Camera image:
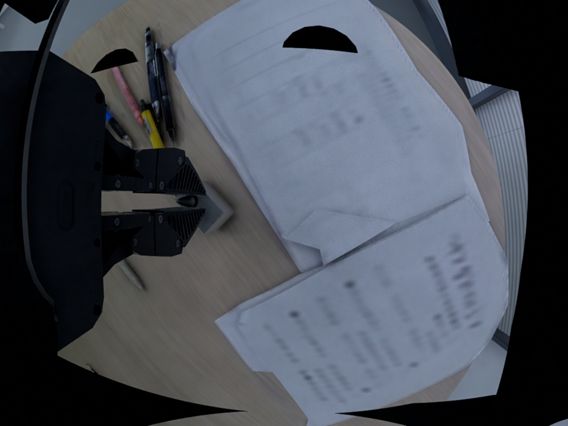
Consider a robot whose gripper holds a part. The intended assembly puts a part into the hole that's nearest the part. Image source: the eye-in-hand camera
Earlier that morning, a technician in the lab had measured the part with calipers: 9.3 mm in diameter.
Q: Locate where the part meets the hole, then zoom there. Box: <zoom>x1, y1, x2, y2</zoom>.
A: <zoom>150, 150, 250, 250</zoom>
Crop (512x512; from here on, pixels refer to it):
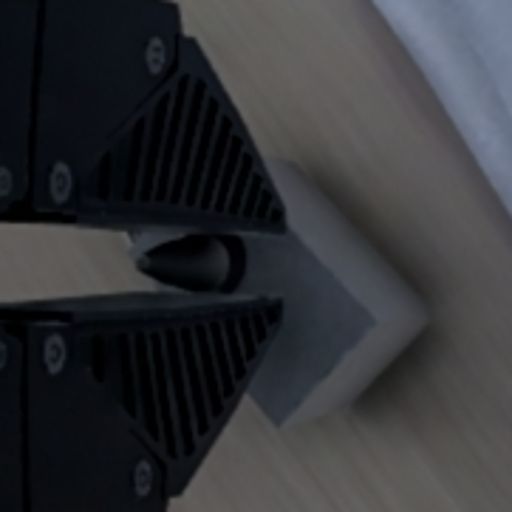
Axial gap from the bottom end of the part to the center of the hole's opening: 16 mm
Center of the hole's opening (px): (211, 260)
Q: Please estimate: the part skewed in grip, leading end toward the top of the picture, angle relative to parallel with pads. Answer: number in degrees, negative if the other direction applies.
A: 0
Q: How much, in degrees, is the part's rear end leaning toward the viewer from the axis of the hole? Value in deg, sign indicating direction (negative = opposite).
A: -3
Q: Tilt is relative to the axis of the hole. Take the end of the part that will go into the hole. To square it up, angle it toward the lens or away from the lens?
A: Away from the lens
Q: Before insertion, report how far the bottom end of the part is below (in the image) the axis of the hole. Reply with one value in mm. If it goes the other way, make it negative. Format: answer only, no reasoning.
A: +1
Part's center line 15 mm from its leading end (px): (157, 263)
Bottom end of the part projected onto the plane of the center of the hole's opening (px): (243, 264)
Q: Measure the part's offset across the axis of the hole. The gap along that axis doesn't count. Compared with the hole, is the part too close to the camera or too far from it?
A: Too close
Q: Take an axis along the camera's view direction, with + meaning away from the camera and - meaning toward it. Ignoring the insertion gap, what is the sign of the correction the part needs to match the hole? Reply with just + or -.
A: +
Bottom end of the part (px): (204, 263)
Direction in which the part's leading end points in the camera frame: [0.14, -0.03, 0.99]
